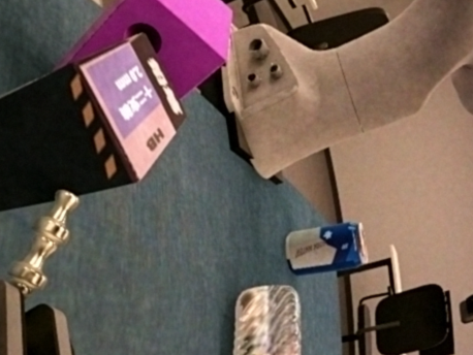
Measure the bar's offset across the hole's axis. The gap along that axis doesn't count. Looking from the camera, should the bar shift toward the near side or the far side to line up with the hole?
Near side

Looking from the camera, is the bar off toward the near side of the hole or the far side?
Far side

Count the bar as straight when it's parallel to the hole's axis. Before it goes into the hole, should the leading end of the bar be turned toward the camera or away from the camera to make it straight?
away

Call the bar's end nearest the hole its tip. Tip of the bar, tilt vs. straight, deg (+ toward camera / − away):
22°
